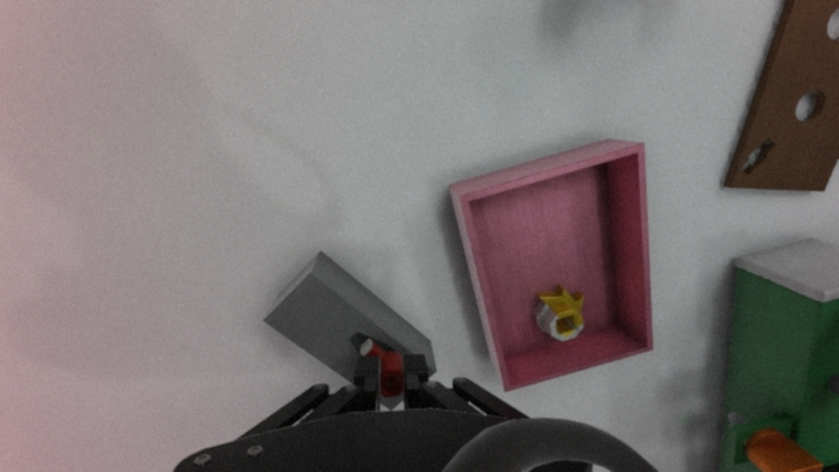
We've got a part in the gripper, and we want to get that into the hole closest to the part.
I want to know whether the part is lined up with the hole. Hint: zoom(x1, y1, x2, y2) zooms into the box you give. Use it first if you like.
zoom(330, 310, 460, 440)
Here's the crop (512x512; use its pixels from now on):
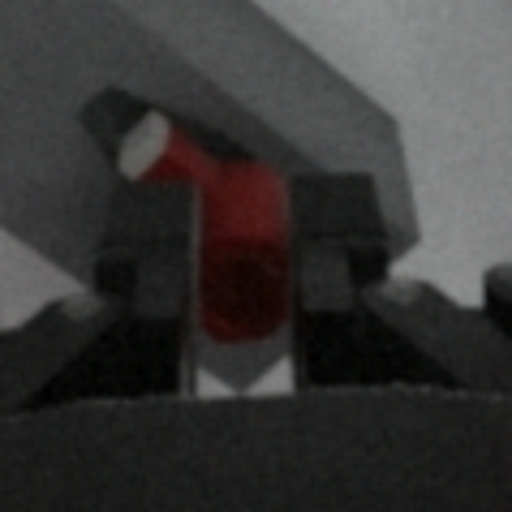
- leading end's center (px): (210, 186)
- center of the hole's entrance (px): (167, 158)
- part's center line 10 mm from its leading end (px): (208, 237)
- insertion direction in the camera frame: [-0.09, -0.33, 0.94]
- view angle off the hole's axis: 37°
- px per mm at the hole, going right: 9.0
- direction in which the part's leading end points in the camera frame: [-0.08, -0.19, 0.98]
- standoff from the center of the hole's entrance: 0.0044 m
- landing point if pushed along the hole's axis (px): (210, 160)
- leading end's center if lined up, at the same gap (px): (165, 183)

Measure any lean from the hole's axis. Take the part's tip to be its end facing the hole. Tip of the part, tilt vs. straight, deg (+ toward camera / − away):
-8°

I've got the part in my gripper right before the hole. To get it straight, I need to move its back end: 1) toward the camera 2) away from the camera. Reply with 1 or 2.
2

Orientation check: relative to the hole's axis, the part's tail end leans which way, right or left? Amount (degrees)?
left, 1°

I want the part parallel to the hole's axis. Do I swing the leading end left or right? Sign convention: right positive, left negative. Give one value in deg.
-1
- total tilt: 8°
